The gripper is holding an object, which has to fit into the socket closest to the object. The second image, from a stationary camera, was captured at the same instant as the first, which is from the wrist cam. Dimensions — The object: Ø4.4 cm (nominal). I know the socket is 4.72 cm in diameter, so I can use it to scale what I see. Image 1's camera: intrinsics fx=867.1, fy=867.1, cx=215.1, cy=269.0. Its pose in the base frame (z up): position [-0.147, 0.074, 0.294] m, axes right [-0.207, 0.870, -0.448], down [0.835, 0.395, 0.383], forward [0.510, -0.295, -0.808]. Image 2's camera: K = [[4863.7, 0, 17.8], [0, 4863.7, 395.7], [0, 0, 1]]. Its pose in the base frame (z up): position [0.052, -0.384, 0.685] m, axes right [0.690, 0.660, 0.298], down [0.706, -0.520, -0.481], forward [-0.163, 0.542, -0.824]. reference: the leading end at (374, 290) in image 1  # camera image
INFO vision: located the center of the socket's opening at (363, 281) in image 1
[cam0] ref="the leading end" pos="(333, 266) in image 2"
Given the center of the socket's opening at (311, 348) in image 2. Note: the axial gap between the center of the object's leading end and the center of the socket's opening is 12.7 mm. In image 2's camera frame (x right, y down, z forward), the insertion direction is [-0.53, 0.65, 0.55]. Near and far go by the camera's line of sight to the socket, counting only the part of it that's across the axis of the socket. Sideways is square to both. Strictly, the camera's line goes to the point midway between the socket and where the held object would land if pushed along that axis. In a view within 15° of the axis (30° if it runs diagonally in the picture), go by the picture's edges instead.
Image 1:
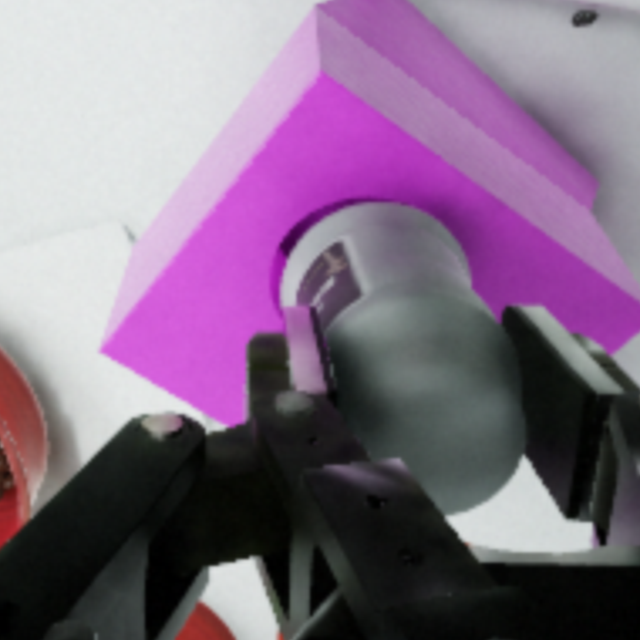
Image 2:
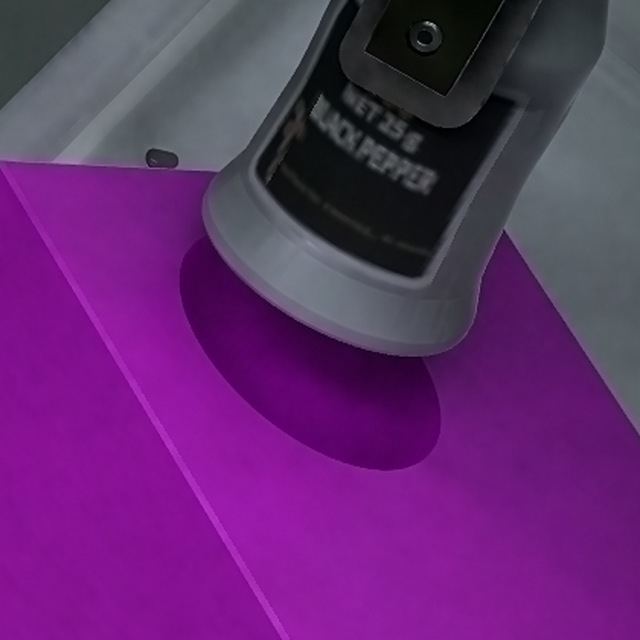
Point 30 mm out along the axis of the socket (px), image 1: (372, 352)
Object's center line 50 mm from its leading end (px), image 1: (416, 390)
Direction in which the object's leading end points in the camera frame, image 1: [0.02, -0.34, 0.94]
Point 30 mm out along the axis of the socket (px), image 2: (427, 214)
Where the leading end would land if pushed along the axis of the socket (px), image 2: (285, 322)
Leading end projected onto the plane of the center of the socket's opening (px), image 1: (369, 263)

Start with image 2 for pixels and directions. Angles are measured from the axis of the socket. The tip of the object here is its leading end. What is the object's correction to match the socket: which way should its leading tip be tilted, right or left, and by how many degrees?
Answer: Left, 11 degrees

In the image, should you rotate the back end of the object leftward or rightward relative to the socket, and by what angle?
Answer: Rightward, 11°

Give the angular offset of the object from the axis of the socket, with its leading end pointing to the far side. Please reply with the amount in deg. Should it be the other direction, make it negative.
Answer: -3

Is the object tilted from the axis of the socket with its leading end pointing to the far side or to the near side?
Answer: Near side

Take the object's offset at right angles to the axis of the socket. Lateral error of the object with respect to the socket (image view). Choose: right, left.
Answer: Left

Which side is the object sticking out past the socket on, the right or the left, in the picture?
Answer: left
